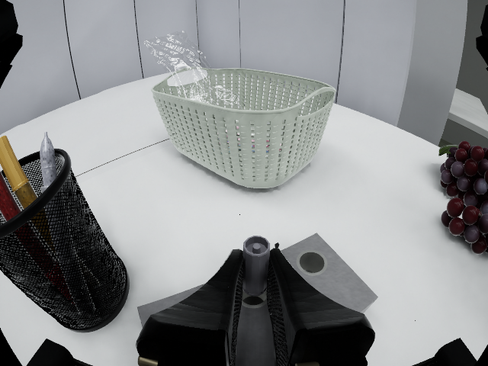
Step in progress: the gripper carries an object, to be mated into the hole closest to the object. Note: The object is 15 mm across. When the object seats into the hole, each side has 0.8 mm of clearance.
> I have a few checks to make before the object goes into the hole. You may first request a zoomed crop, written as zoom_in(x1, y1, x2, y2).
zoom_in(200, 210, 310, 320)
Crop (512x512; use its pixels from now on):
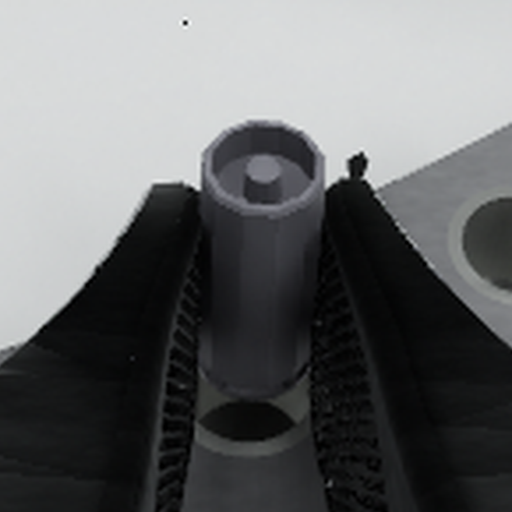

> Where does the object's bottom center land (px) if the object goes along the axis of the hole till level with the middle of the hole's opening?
(253, 367)

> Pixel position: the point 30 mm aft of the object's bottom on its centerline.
(261, 203)

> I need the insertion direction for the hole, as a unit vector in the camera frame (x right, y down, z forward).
[0.02, 0.80, 0.60]

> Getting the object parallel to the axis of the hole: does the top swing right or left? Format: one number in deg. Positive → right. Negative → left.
-1

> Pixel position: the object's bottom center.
(253, 349)

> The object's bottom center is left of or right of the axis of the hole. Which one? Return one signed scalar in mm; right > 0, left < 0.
1

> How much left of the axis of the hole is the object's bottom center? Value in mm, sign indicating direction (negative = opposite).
-1

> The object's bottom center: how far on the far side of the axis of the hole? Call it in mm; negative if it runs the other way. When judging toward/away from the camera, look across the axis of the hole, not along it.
2

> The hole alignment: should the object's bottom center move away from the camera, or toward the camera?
toward

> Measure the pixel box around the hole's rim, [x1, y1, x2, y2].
[182, 327, 314, 442]

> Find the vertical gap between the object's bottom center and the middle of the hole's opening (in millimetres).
5 mm

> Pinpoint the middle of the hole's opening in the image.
(248, 383)

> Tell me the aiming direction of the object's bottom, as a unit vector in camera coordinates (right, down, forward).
[0.01, 0.82, 0.57]

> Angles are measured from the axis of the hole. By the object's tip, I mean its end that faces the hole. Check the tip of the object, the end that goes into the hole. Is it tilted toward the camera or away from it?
Toward the camera

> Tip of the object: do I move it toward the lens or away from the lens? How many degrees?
Away from the lens, 2°

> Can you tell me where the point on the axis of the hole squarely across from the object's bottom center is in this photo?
(248, 365)

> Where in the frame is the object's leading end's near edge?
(252, 402)

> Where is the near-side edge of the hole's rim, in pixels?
(246, 442)
